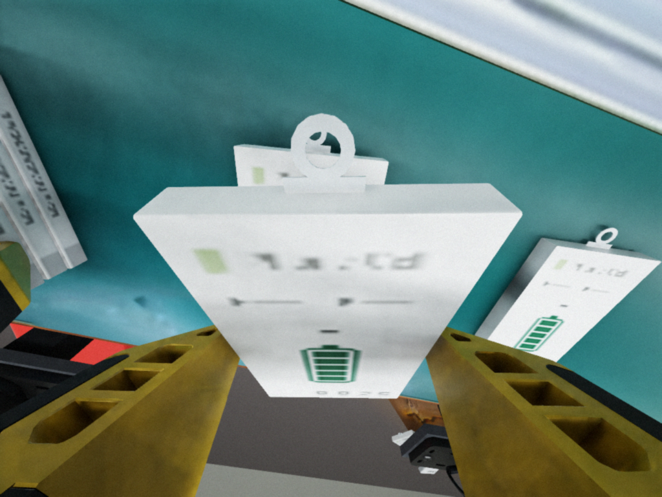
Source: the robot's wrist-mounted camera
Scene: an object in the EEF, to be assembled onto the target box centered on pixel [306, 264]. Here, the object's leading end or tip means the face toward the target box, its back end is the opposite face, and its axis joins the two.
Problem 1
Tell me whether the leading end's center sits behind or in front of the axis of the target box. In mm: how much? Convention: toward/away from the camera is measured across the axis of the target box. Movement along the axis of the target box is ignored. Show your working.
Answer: Leading end at [331, 322], target box at [306, 264]
Gap along the axis ≈ 48.5 mm
Pushed straight on, it lands at [332, 263]
Its miss has a component of 3.7 px toward the viewer
Scale that way ≈ 1.31 px/mm
Offset = 3.7 / 1.31 = 2.8 mm
So: 2.8 mm in front
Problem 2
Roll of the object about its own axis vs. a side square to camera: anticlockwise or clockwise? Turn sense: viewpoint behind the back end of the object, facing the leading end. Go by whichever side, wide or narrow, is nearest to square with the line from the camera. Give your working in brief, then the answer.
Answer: Across its leading end, its midline runs from [244, 322] to [419, 323]
Square to the camera, that would run from [243, 321] to [418, 324]
So it's rolled about 2° anticlockwise
So: anticlockwise
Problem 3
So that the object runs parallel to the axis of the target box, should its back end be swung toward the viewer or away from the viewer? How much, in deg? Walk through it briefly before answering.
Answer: If it were straight, the object would be seen about 48° from end-on
It's seen about 61° from end-on
Its back end leans 61 - 48 = 13° away from the viewer, so its leading end points toward the viewer
So: 13 deg toward
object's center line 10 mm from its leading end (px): [330, 345]
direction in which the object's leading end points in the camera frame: [0.02, -0.68, 0.74]
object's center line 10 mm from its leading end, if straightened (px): [330, 342]
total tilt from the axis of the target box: 14 deg
